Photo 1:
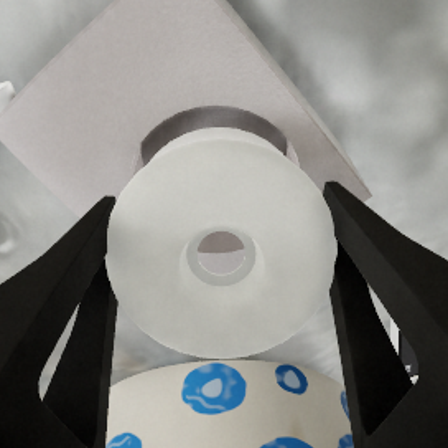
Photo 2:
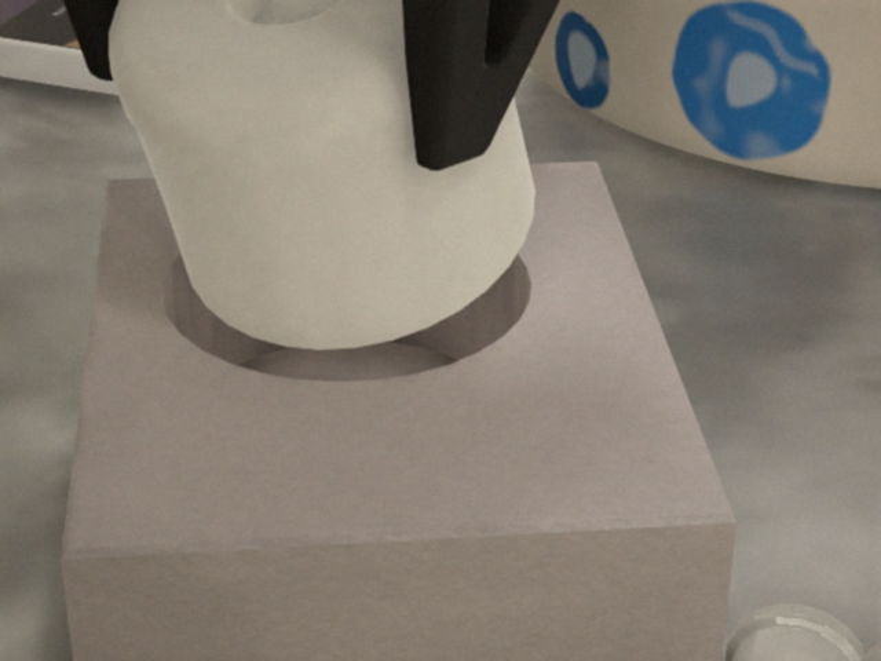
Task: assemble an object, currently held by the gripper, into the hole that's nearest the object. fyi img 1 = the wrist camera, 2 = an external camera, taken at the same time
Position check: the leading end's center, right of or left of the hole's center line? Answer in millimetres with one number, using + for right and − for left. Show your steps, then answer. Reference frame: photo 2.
Leading end at (357, 216), hole at (347, 282)
Gap along the axis ≈ 9.7 mm
Pushed straight in, it lands at (358, 269)
Its miss has a component of 12.0 px right
Scale that way ≈ 6.17 px/mm
Offset = 12.0 / 6.17 = 1.9 mm
Final answer: 1.9
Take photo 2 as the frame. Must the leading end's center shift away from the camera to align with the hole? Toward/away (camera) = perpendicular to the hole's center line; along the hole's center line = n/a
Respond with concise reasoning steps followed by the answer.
Photo 2: leading end at (357, 216), hole at (347, 282)
Photo 1: leading end at (219, 214), hole at (215, 186)
Let g be the gap along the axis, d the offset away from photo 2's camera, and s the offset to the right in photo 2
s ≈ 2.0 mm
In photo 2 it looks 10.7 mm out along the axis: 0.87 g + 0.49 d = 10.7
In photo 1 it looks 1.0 mm across the axis (right is positive): 0.58 d - 0.82 s = 1.0
Solving: g = 9.7 mm, d = 4.6 mm
Final answer: No
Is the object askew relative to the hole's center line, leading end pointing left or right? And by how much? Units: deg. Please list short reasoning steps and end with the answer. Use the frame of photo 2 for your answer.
Leading end at (357, 216)
30 mm back along its center line: (317, 72)
If it were straight, that would be at (354, 41)
The difference has a component of 37.1 px left
At about 6.64 px/mm, that's 37.1 / 6.64 = 5.6 mm
Its back end leans asin(5.6 / 30) = 11° that way, so its leading end points right
Final answer: Right, 11°
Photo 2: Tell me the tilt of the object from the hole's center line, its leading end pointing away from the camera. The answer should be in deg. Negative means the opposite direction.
16
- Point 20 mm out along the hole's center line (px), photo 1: (216, 220)
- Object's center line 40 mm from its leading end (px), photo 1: (221, 256)
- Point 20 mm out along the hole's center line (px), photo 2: (344, 171)
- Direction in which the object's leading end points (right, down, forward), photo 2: [0.17, 0.67, 0.72]
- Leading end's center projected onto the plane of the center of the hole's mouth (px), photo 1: (218, 198)
